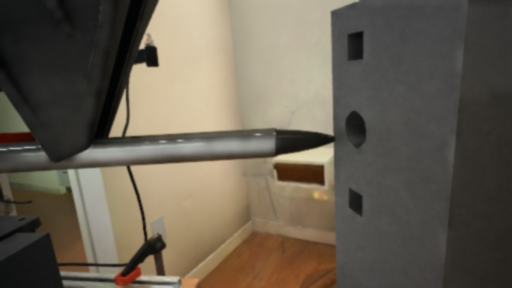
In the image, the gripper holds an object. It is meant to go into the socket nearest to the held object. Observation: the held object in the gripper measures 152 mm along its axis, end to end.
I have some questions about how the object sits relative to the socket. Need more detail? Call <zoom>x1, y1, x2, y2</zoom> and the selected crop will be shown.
<zoom>220, 70, 410, 260</zoom>
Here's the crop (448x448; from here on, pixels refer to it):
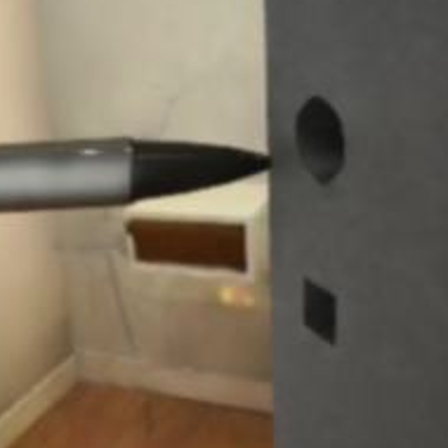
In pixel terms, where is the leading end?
(270, 162)
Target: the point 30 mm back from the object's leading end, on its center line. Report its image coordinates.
(45, 174)
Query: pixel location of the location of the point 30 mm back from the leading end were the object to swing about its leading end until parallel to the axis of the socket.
(53, 199)
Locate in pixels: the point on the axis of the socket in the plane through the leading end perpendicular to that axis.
(262, 150)
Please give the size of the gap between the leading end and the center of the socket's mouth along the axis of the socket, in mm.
8.7 mm
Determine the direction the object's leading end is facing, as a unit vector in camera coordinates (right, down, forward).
[1.00, -0.05, 0.02]
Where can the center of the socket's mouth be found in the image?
(318, 140)
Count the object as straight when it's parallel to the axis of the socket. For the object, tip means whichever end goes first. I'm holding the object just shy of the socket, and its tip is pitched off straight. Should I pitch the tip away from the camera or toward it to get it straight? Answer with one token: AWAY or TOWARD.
AWAY
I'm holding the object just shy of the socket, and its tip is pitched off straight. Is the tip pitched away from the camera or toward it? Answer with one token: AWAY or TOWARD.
TOWARD
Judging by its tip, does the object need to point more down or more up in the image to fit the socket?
up
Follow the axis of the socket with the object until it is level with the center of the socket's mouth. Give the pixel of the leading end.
(327, 152)
